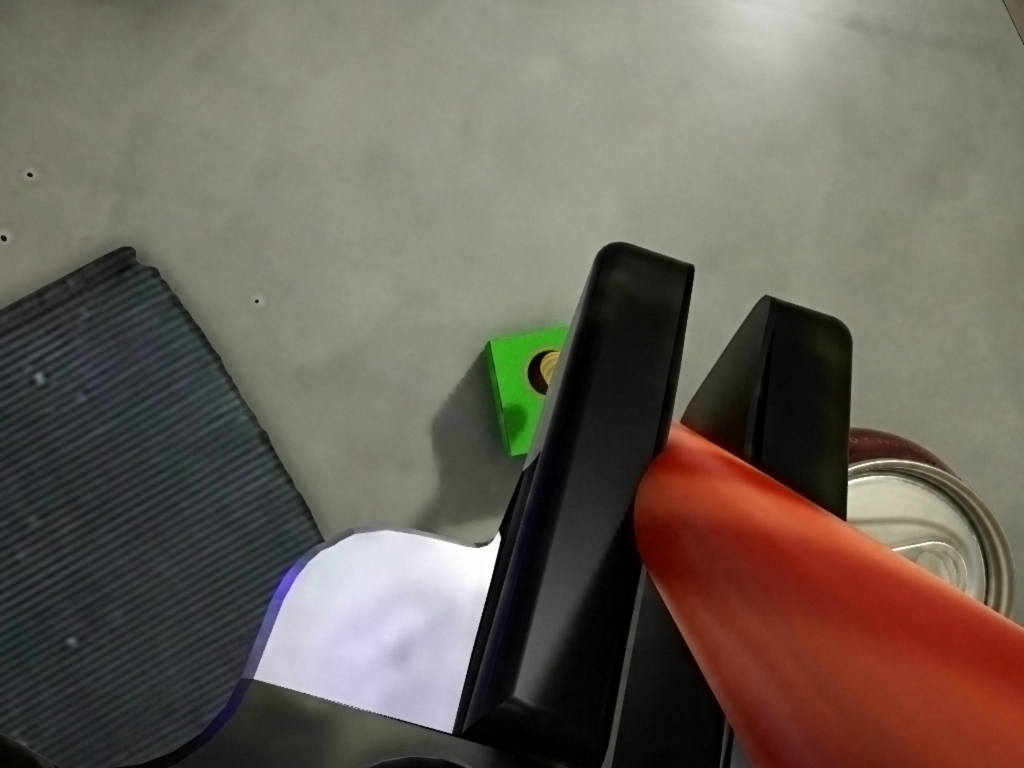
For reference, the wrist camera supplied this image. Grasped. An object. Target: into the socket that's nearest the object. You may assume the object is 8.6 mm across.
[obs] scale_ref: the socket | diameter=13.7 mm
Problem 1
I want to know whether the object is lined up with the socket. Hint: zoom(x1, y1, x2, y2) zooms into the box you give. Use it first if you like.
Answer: zoom(500, 320, 600, 420)
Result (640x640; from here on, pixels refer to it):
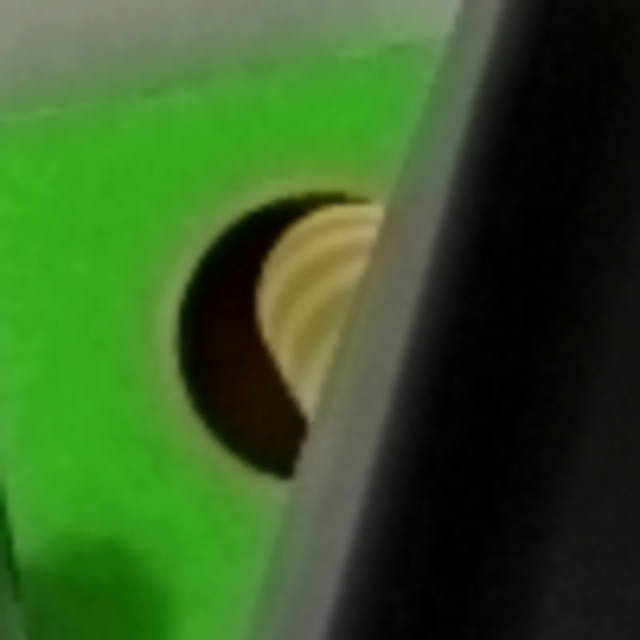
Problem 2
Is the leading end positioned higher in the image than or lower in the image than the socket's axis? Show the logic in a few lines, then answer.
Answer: Leading end at [357, 302], socket at [322, 339]
Gap along the axis ≈ 21.5 mm
Pushed straight in, it lands at [304, 311]
Its miss has a component of 28.0 px toward the top of the picture
Scale that way ≈ 21.27 px/mm
Offset = 28.0 / 21.27 = 1.3 mm
Final answer: Higher
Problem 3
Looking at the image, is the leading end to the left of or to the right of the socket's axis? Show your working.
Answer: Leading end at [357, 302], socket at [322, 339]
Gap along the axis ≈ 21.5 mm
Pushed straight in, it lands at [304, 311]
Its miss has a component of 17.5 px to the left
Scale that way ≈ 21.17 px/mm
Offset = 17.5 / 21.17 = 0.8 mm
Final answer: Left
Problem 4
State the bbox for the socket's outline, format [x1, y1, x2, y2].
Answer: [176, 192, 467, 485]
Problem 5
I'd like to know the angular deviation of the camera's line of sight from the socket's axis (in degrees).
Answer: 6
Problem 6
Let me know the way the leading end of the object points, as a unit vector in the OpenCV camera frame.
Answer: [0.00, -0.07, 1.00]
